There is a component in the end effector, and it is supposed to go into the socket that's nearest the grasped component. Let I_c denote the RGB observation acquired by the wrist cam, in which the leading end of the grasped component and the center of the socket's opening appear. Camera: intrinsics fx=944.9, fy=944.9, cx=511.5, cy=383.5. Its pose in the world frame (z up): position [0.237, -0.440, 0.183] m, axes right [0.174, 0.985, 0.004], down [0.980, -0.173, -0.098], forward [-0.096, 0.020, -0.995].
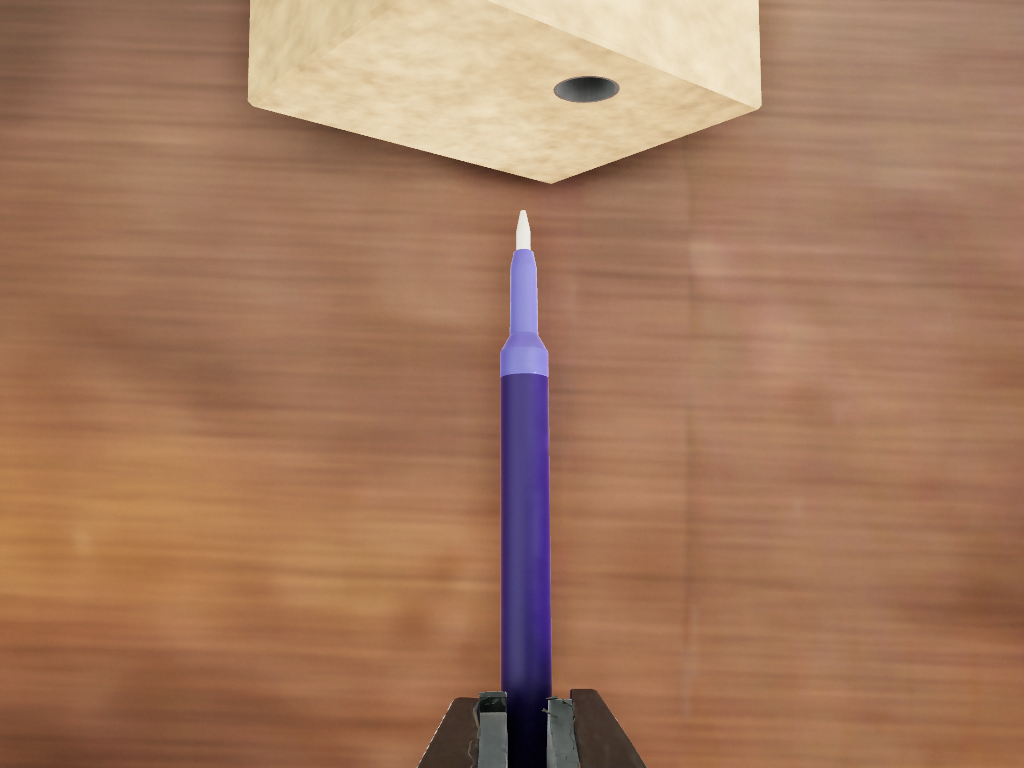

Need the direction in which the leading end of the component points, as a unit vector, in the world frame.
[-0.98, 0.17, -0.13]
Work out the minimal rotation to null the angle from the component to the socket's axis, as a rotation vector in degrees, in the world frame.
[1, 7, 0]
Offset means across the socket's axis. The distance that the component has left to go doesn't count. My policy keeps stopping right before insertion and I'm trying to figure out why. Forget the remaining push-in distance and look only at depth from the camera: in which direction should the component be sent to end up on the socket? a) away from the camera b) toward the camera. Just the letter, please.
a
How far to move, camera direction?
2.8 mm away from the camera.
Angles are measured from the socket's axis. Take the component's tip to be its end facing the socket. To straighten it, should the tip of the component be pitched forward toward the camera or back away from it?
The tip should be pitched forward toward the camera.
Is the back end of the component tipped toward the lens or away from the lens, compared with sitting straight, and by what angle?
Toward the lens, 7°
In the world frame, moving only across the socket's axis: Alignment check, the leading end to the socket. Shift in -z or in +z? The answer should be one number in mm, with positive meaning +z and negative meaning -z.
-2.4
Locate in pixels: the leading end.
(523,211)
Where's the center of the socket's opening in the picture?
(586,89)
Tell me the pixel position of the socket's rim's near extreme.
(587,77)
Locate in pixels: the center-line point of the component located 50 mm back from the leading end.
(526,658)
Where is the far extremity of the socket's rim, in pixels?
(585,101)
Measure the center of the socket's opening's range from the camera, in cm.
11.9 cm
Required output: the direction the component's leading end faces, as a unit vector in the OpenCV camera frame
[0.00, -0.97, 0.22]
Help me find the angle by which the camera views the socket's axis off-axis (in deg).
67°
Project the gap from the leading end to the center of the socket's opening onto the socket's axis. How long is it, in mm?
15.6 mm
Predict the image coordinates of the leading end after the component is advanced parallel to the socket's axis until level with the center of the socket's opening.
(522,81)
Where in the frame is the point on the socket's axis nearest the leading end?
(587,216)
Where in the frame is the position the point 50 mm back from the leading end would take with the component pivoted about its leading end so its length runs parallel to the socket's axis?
(525,651)
